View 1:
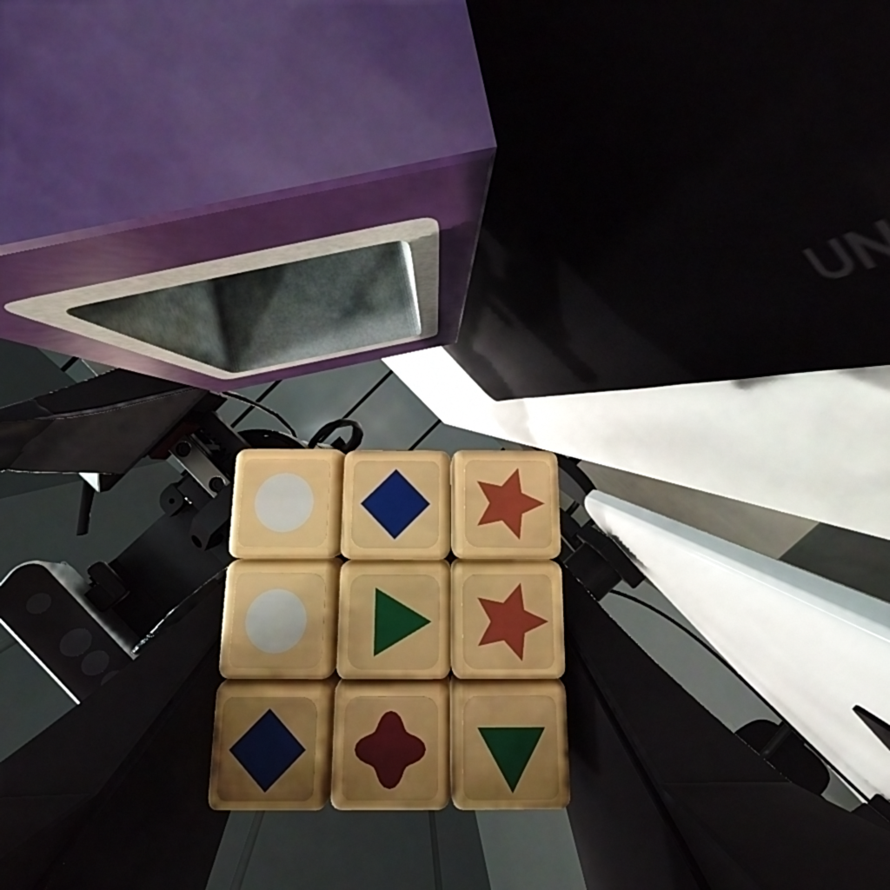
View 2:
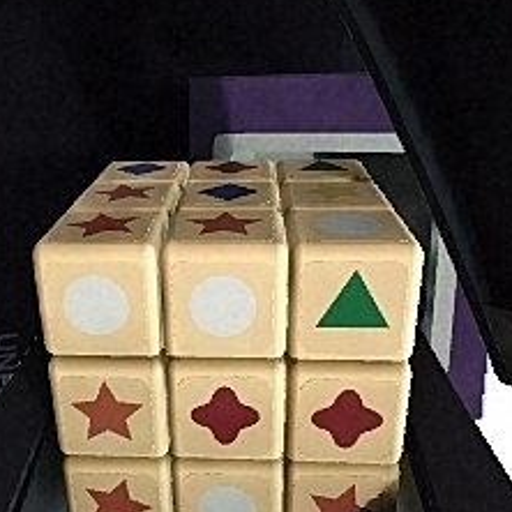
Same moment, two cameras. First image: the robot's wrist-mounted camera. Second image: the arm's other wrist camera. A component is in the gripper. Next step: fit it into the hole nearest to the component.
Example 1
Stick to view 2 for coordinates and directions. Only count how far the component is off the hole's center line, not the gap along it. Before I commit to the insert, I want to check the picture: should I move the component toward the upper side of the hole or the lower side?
Move it toward the lower side in the picture.
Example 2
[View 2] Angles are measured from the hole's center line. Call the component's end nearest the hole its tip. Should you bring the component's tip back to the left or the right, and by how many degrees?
The right, 12°
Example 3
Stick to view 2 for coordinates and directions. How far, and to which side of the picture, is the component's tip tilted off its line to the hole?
12° to the left
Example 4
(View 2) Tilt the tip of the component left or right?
Right
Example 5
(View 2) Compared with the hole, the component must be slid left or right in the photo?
Right
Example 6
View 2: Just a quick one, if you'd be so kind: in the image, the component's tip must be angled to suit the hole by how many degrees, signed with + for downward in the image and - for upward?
+9°
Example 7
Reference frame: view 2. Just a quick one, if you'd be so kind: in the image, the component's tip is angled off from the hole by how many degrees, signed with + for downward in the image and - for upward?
-9°
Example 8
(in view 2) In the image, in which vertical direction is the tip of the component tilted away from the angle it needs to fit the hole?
Up
